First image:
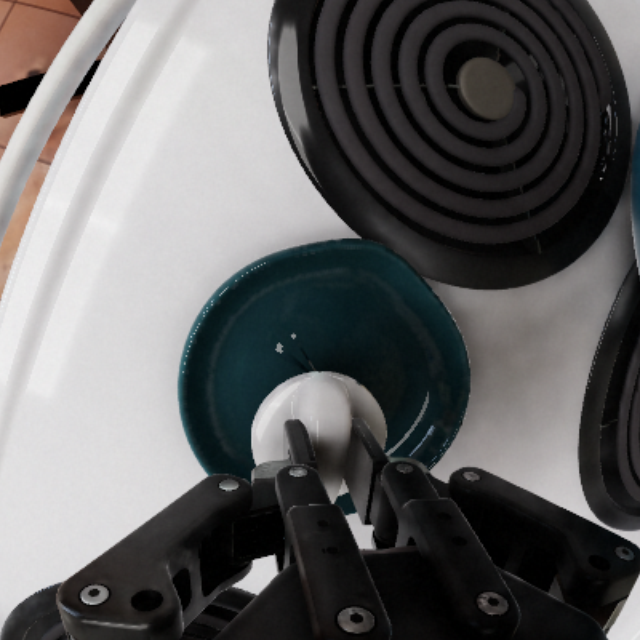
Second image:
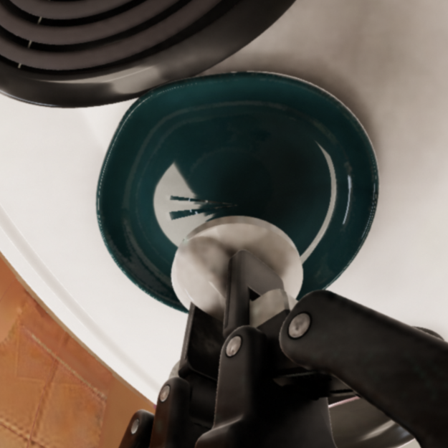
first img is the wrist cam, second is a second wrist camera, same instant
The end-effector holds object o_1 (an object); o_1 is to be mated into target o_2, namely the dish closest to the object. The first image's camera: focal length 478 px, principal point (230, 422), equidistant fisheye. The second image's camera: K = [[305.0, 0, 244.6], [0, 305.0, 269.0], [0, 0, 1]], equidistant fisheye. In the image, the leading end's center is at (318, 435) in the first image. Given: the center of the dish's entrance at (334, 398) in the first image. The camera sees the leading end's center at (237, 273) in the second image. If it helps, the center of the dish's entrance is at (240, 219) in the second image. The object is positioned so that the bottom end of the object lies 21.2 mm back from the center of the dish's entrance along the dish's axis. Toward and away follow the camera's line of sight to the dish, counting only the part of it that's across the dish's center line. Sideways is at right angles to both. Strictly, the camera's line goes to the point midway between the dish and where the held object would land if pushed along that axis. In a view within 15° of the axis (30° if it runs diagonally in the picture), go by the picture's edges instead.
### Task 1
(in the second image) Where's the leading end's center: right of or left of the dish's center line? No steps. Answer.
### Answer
left
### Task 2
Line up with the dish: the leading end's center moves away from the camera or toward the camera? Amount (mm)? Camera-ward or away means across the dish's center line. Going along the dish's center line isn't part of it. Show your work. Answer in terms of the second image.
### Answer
The second image: leading end at (237, 273), dish at (240, 219)
The first image: leading end at (318, 435), dish at (334, 398)
Let g be the gap along the axis, d the offset away from the second image's camera, and s the offset to the right in the second image
s ≈ -3.7 mm
In the second image it looks 20.6 mm out along the axis: 0.48 g + 0.87 d + 0.03 s = 20.6
In the first image it looks -12.4 mm across the axis (right is positive): -0.97 d + 0.26 s = -12.4
Solving: g = 21.8 mm, d = 11.8 mm
=> toward, 11.8 mm
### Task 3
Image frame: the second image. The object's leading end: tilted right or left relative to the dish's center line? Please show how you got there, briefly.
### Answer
Leading end at (237, 273)
10 mm back along its center line: (237, 289)
If it were straight, that would be at (238, 290)
The difference has a component of 1.2 px left
At about 2.72 px/mm, that's 1.2 / 2.72 = 0.4 mm
Its tail end leans asin(0.4 / 10) = 2° that way, so its leading end points right
=> right
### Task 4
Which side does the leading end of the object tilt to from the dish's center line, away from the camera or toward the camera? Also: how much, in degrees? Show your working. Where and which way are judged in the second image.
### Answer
If it were straight, the object would be seen about 39° from end-on
It's seen about 38° from end-on
Its tail end leans 39 - 38 = 1° toward the camera, so its leading end points away from the camera
=> away, 1°
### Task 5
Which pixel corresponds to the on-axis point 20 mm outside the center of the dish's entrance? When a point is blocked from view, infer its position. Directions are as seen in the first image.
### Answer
(346, 419)
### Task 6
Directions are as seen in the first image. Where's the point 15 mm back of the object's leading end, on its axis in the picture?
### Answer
(325, 454)
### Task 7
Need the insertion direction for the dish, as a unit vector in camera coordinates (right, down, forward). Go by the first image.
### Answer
[-0.03, -0.44, 0.90]
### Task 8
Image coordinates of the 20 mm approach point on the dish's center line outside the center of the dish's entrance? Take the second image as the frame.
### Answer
(243, 245)
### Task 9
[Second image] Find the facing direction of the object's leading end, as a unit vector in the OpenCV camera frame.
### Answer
[-0.03, -0.60, 0.80]
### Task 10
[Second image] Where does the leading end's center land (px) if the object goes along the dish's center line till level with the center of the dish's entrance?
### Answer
(234, 243)
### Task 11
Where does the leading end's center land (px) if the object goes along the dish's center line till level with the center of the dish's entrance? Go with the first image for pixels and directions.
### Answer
(308, 412)
